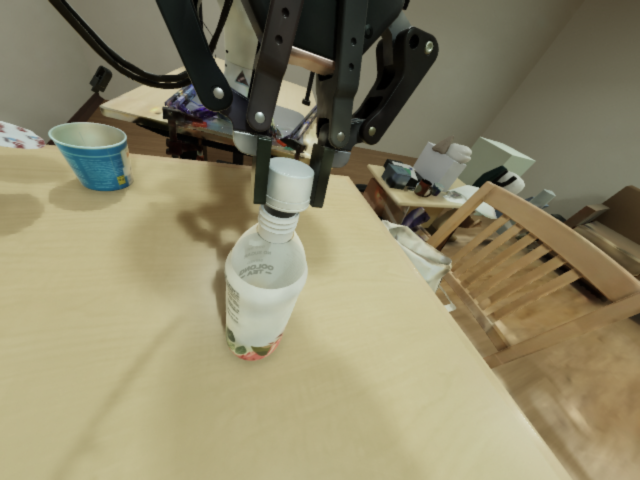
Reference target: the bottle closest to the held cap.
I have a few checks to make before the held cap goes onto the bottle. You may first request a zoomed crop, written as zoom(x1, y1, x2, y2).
zoom(240, 150, 340, 250)
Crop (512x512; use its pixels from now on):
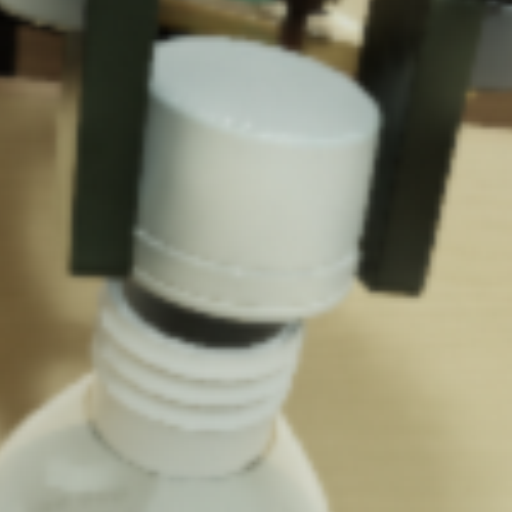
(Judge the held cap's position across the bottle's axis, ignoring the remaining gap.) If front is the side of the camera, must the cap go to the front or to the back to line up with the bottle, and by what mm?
To the front, 6.8 mm.
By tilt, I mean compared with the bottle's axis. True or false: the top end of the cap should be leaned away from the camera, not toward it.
False
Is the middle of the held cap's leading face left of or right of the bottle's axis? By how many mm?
1.9 mm right
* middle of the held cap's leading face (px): (231, 254)
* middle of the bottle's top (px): (207, 293)
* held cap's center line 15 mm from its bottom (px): (251, 147)
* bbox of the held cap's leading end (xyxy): [102, 193, 352, 323]
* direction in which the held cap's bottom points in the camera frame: [-0.26, 0.77, 0.59]
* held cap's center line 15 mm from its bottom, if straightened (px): (252, 154)
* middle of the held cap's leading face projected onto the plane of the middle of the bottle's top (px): (228, 267)
